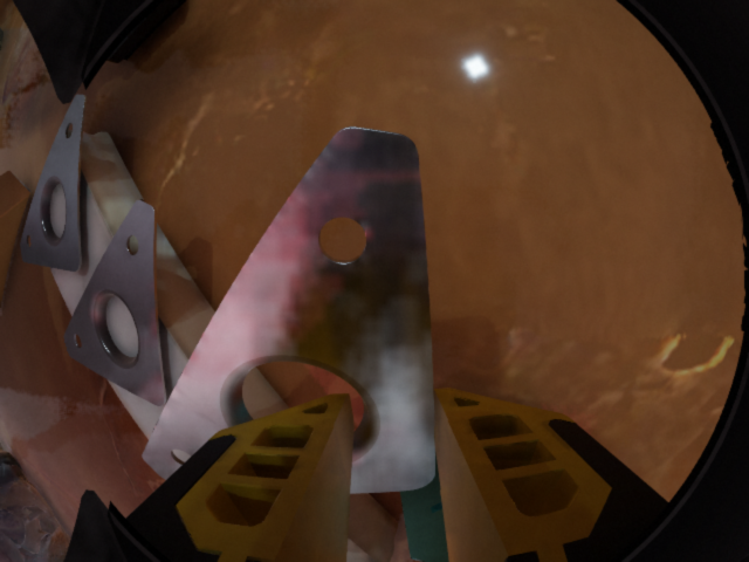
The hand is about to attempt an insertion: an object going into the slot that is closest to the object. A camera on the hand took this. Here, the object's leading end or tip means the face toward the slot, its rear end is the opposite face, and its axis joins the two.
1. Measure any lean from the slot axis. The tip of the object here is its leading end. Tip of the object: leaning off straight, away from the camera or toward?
Toward

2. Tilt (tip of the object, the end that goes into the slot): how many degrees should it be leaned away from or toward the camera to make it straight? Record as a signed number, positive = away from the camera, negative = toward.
12°

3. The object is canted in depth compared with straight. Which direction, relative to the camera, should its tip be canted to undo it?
Away from the camera

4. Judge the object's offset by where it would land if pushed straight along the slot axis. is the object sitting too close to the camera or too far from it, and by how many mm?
too close to the camera, 3 mm

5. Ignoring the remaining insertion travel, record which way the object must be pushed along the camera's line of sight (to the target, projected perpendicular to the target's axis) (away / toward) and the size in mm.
Away, 3 mm

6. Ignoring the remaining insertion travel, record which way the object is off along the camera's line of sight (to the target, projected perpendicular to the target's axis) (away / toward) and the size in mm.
Toward, 3 mm
